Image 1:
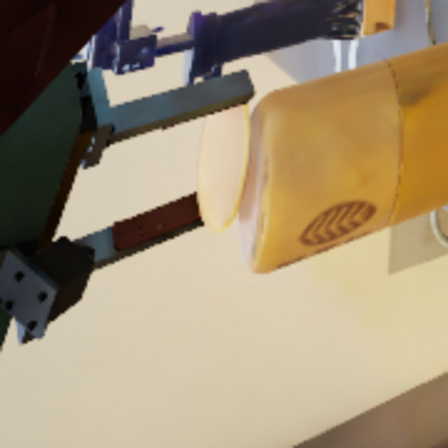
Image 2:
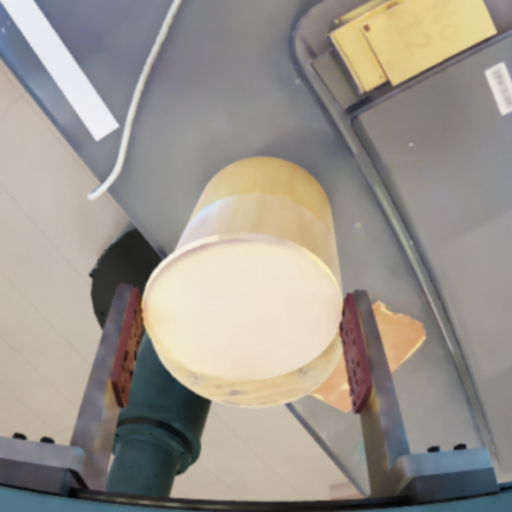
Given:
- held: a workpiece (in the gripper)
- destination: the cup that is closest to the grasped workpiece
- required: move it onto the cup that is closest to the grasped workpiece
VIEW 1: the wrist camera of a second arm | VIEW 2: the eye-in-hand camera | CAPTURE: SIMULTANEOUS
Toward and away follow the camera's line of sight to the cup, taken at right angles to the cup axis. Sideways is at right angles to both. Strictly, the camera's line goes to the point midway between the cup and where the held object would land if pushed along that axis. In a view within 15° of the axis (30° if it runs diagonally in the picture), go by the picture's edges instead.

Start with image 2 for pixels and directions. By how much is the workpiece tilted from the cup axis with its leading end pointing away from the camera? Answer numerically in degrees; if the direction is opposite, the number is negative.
-6.4
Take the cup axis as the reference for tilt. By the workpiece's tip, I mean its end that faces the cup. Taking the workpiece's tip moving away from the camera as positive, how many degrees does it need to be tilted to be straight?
6.4°
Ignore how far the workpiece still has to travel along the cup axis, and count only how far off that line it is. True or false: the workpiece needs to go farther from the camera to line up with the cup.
True
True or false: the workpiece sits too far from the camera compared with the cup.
False
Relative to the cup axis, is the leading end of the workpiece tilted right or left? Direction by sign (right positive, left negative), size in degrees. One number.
-7.4
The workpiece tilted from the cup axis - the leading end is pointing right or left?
Left
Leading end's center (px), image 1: (226, 153)
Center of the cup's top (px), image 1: (248, 185)
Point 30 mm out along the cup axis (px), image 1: (179, 208)
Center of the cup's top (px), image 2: (243, 349)
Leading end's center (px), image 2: (242, 314)
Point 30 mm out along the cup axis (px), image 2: (233, 404)
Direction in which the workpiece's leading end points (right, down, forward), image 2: [0.05, -0.65, 0.75]
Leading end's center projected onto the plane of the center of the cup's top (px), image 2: (244, 300)
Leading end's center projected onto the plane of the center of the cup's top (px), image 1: (245, 147)
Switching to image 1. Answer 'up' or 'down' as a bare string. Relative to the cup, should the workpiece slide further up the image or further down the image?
down
